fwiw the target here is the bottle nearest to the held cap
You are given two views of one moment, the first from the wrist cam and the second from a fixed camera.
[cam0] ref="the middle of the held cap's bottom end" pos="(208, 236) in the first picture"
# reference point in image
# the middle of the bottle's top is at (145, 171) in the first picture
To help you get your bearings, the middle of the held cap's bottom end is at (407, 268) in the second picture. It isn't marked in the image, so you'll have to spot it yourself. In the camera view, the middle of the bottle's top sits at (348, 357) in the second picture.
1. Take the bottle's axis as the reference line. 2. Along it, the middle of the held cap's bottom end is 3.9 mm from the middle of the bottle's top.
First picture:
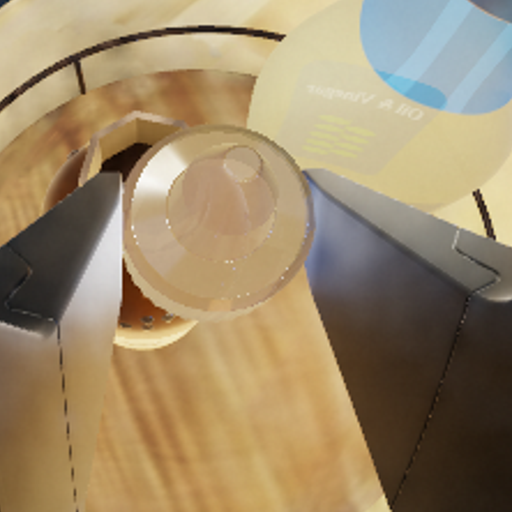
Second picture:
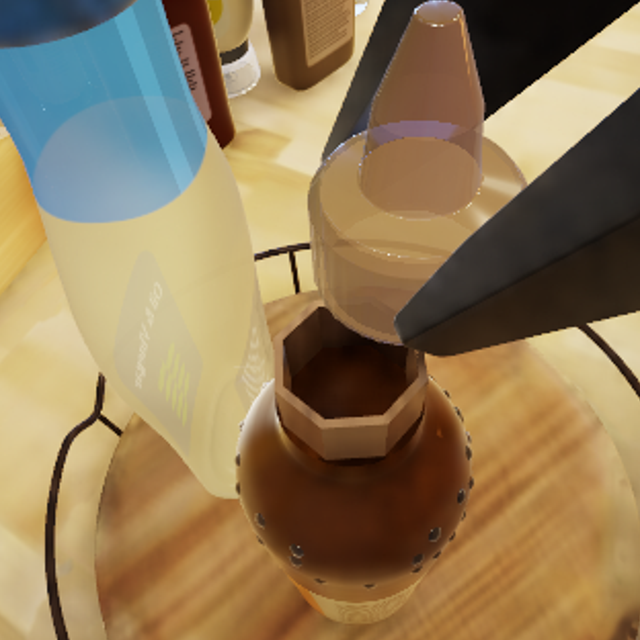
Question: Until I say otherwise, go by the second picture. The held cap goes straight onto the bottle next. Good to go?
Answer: Not yet. Shift the held cap 8.5 mm left and 15.0 mm toward the camera. Then slide it straight on.
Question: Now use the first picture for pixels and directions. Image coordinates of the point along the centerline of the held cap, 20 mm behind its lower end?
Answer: (223, 205)
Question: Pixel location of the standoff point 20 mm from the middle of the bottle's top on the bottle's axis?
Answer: (147, 130)
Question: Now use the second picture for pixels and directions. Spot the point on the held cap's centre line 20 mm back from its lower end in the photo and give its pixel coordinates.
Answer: (420, 165)
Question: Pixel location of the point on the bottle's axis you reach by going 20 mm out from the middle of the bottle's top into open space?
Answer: (345, 274)
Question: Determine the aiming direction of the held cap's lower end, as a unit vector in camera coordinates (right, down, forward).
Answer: [0.08, 0.51, 0.85]
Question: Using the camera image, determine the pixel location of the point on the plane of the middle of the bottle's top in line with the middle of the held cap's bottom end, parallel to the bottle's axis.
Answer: (405, 283)
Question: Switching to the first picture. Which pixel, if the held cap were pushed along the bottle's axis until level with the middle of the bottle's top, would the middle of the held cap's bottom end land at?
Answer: (206, 241)
